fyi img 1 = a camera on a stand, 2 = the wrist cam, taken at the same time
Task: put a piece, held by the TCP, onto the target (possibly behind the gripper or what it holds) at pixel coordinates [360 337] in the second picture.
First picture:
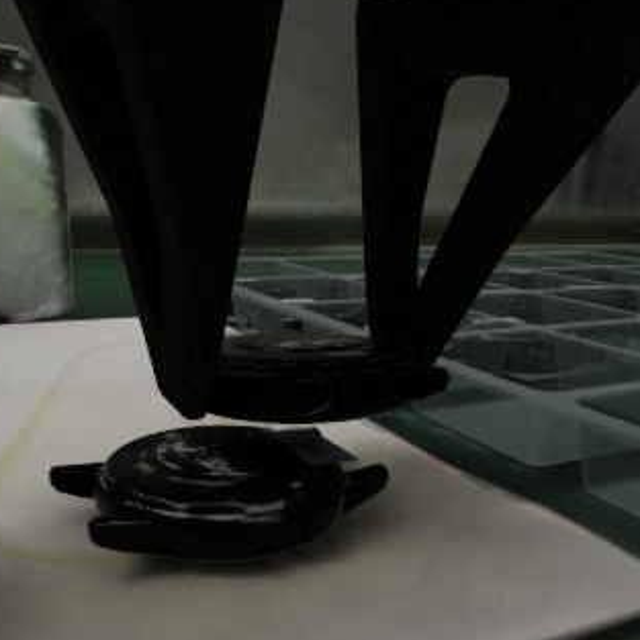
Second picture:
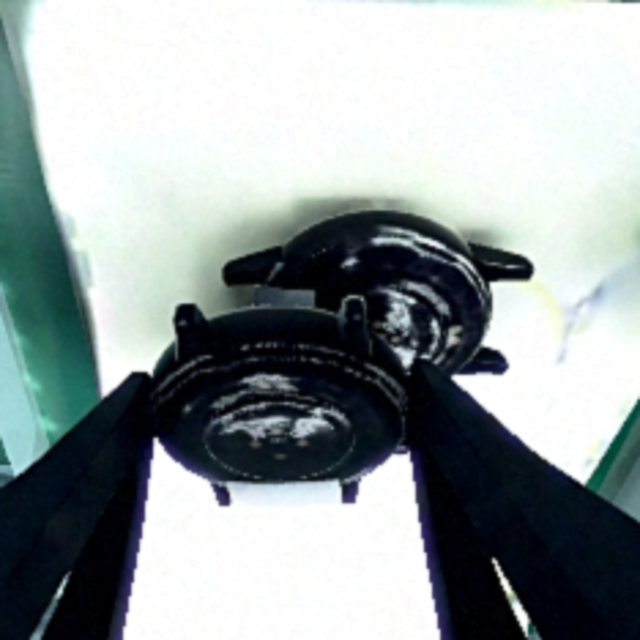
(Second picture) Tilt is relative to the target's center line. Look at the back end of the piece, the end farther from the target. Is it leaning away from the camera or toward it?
Away
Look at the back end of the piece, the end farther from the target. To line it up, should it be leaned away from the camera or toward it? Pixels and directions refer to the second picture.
Toward it
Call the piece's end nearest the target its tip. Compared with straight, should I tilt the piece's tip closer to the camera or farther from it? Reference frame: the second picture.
Farther from the camera.
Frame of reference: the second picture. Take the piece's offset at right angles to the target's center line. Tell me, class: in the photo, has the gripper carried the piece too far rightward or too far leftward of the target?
It has carried it too far leftward.
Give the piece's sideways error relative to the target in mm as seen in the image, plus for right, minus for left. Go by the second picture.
-15.2 mm
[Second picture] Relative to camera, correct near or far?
Near
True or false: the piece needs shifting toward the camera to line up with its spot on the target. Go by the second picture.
True
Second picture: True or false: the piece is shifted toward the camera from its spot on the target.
False
